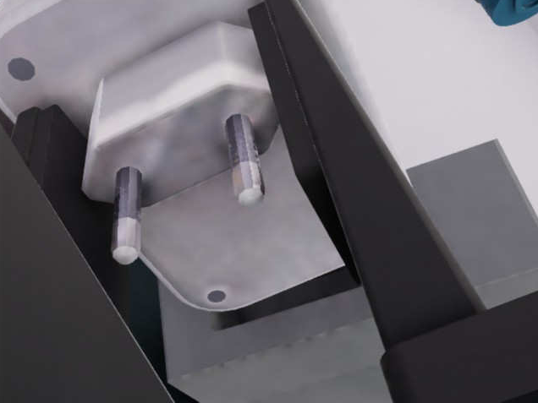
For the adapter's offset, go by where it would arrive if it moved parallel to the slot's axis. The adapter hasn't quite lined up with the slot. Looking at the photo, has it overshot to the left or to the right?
It has overshot to the right.
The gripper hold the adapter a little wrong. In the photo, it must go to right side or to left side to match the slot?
Left side
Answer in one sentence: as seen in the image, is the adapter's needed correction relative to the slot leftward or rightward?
Its needed correction is leftward.
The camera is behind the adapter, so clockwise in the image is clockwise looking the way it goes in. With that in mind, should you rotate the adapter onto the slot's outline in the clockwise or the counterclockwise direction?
Rotate it in the clockwise direction.
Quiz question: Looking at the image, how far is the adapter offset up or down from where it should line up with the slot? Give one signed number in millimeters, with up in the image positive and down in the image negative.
-11.3 mm
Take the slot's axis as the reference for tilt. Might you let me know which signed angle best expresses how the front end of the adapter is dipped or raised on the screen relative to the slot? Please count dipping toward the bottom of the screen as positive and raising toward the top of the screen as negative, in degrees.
+12°
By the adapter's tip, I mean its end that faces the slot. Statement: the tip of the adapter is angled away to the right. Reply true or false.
true
